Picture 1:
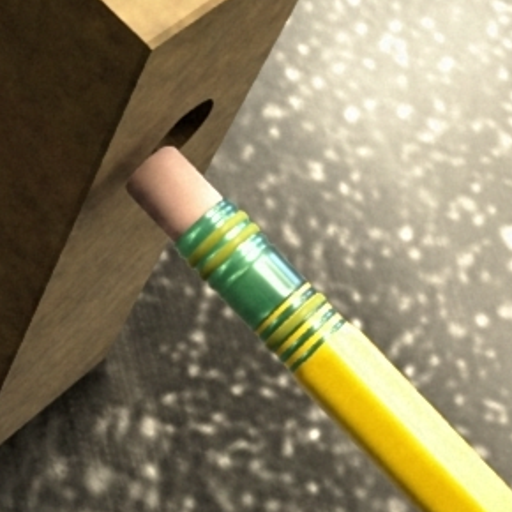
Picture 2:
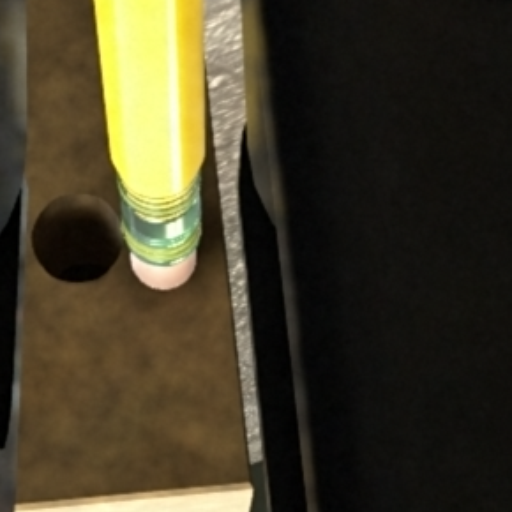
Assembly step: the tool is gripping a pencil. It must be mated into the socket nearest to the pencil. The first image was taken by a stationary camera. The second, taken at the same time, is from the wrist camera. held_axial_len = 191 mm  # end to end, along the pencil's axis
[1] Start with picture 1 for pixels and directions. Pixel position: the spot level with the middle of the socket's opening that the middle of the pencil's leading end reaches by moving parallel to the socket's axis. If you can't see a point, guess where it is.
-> [134, 154]
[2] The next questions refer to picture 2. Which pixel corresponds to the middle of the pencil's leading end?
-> [163, 261]
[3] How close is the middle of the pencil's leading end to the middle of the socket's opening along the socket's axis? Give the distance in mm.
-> 2 mm
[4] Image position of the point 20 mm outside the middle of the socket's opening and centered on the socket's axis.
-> [66, 170]
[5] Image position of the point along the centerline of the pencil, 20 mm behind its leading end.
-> [159, 177]
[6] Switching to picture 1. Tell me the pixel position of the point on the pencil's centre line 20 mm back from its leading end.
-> [291, 318]
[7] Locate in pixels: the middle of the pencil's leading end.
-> [146, 165]
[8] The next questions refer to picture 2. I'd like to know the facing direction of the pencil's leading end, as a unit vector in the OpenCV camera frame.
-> [0.03, 0.52, 0.85]
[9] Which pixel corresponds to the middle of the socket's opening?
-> [77, 237]
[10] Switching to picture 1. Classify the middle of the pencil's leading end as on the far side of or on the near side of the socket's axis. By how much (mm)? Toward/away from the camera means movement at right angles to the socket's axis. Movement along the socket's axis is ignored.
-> 8 mm to the near side
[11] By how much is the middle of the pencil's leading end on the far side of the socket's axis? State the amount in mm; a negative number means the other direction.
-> -8
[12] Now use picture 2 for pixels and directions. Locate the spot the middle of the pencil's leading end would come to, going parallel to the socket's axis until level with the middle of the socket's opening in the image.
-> [163, 265]
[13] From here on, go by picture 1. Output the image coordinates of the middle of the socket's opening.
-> [181, 133]
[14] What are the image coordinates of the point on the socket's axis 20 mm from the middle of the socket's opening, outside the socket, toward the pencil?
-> [325, 272]
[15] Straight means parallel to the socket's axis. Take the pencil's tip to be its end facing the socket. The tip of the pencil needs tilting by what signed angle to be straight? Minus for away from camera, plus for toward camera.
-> -4.2°
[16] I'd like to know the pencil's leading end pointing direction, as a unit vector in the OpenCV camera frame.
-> [-0.69, -0.73, 0.01]
